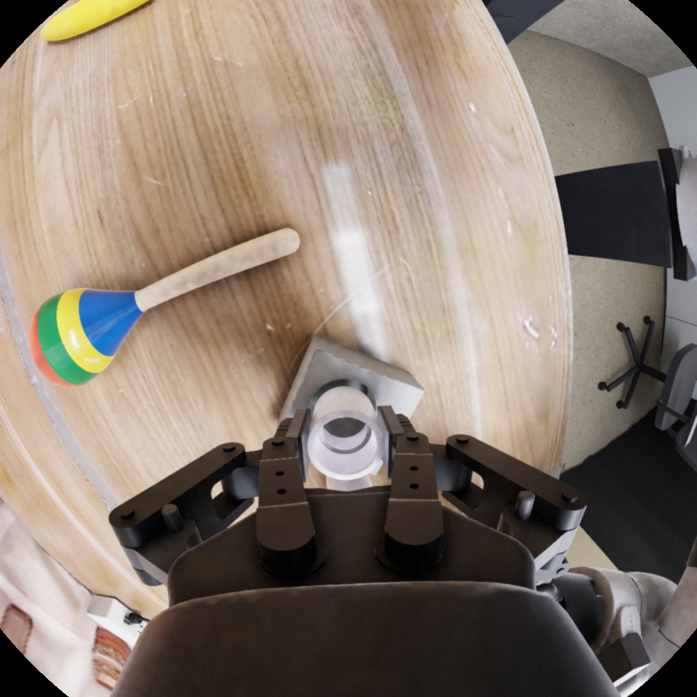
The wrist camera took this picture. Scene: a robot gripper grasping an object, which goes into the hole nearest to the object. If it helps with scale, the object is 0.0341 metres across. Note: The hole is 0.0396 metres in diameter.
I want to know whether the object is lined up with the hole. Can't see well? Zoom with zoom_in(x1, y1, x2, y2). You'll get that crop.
zoom_in(250, 320, 430, 500)
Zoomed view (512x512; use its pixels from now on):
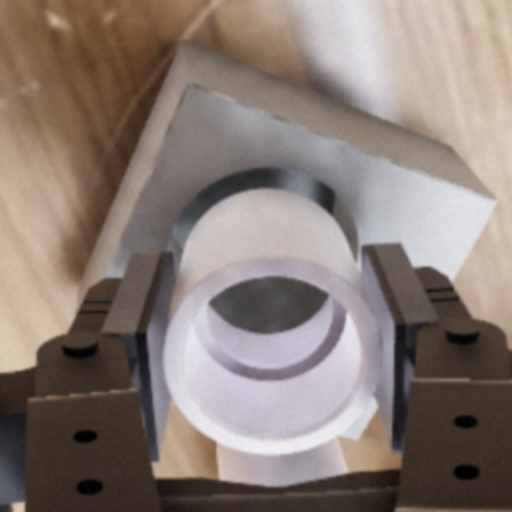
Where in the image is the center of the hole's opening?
(264, 256)
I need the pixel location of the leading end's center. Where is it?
(266, 269)
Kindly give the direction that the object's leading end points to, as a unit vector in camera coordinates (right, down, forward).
[-0.04, -0.11, 0.99]
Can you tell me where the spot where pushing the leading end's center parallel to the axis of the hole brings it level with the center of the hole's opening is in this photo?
(263, 256)
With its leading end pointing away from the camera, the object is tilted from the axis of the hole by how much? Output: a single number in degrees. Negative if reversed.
12
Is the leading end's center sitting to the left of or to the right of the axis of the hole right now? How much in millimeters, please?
0.2 mm left
